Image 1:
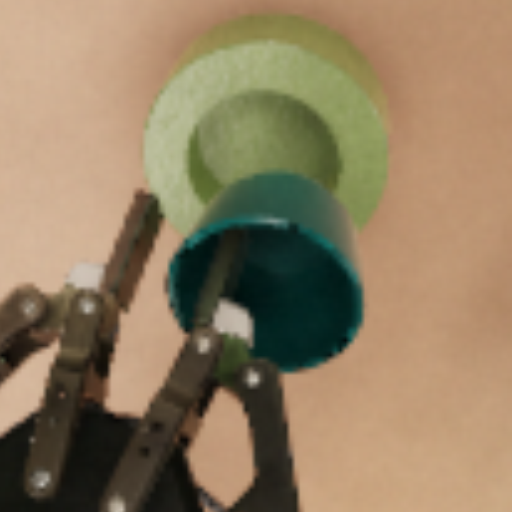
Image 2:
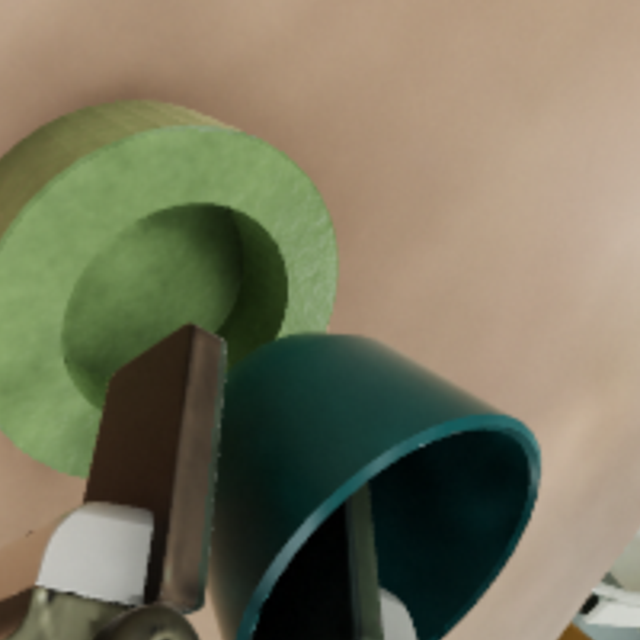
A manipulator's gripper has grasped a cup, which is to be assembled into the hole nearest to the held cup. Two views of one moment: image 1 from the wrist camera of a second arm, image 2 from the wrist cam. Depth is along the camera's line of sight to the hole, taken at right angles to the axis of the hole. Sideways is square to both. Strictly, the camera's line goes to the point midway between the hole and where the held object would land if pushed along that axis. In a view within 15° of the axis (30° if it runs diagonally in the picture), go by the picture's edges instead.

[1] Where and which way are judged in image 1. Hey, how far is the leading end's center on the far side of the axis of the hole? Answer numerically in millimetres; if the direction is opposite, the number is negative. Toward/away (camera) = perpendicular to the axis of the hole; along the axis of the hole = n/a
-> 2.8
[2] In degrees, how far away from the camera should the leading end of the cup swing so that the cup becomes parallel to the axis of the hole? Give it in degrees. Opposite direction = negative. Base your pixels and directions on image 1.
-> 5
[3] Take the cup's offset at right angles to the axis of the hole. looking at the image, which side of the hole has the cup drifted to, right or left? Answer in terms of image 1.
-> right
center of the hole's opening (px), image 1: (262, 165)
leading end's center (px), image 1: (282, 223)
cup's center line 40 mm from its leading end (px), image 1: (265, 293)
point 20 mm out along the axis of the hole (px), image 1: (255, 190)
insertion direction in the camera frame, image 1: [0.17, -0.62, 0.77]
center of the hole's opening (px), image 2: (187, 319)
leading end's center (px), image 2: (283, 417)
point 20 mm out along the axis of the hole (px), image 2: (224, 357)
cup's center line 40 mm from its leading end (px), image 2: (391, 554)
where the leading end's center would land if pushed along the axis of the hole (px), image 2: (214, 347)
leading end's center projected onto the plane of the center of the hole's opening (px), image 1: (292, 179)
